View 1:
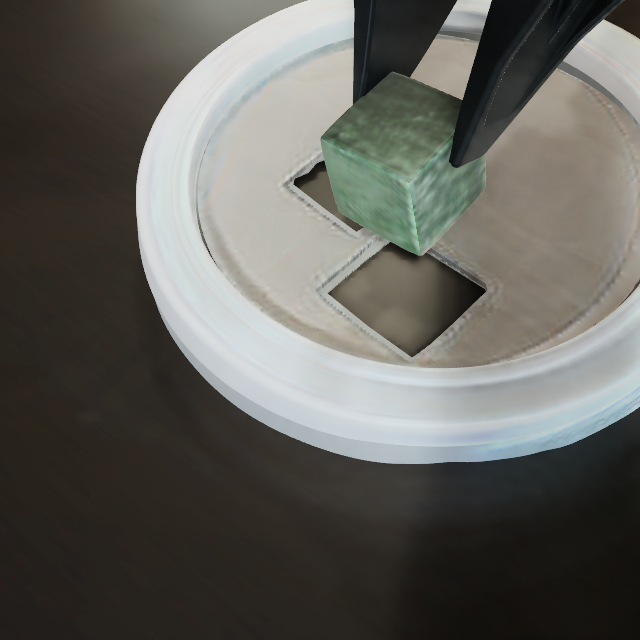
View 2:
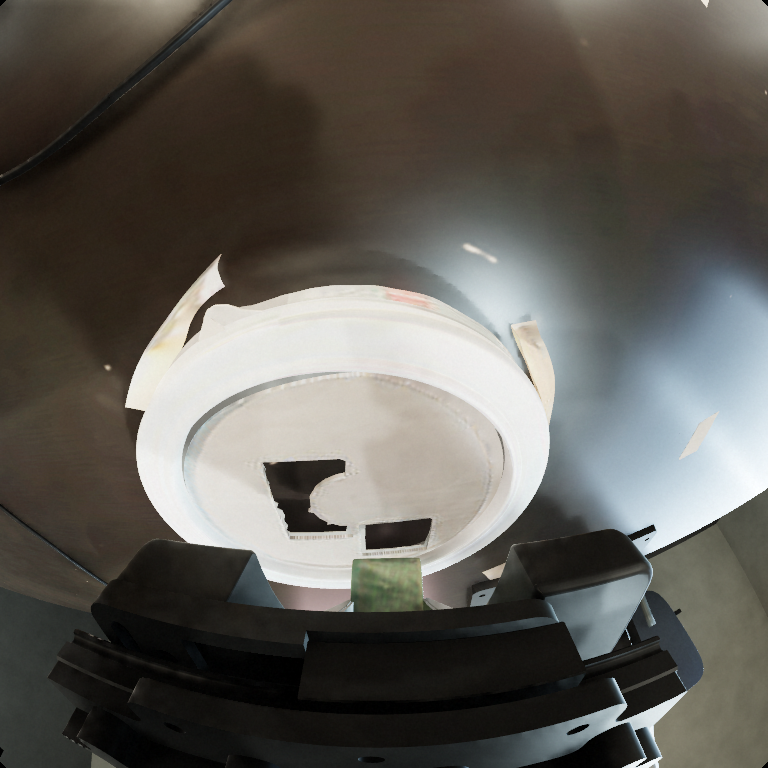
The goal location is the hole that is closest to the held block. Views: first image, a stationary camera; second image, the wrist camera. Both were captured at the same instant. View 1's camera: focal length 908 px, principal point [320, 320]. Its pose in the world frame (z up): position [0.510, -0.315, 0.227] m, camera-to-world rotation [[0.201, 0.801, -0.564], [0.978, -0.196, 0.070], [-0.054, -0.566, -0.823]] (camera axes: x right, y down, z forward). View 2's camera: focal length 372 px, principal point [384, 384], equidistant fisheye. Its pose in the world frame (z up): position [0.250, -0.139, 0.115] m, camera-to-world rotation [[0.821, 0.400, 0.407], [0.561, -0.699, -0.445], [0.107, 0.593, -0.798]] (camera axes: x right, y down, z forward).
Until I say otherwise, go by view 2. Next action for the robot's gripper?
Swing the held block's tail end 6° right and 5° toward the camera, pivoting on its leading end. Move the held block 6.3 mm right and 12.3 mm away from the camera. Then push it straight in.
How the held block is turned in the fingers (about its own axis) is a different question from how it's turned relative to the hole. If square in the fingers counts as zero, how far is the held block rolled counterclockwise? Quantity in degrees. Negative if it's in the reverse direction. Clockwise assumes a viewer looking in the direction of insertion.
1
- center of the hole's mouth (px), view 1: [401, 289]
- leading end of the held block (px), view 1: [411, 201]
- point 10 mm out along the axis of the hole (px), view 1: [402, 268]
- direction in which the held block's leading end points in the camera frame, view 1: [0.19, 0.56, 0.81]
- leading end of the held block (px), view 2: [387, 568]
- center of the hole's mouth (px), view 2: [396, 538]
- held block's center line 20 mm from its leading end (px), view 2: [387, 608]
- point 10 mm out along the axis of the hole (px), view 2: [398, 555]
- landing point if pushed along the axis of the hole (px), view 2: [382, 528]
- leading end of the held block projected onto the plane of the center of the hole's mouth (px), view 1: [409, 252]
